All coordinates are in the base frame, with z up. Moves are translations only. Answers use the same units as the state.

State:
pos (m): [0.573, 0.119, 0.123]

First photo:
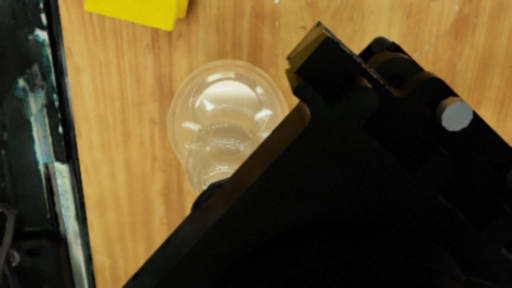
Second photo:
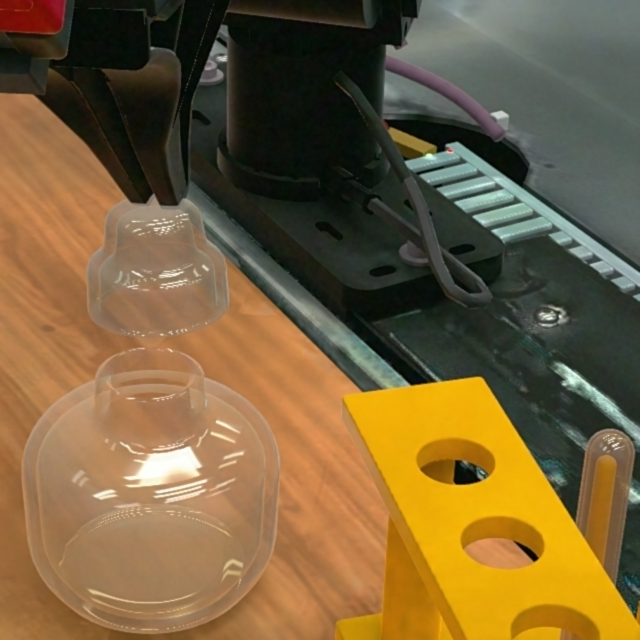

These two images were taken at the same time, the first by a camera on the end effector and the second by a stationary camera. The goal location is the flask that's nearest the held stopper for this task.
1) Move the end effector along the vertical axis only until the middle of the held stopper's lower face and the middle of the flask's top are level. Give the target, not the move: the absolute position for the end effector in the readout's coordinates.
[0.573, 0.119, 0.102]
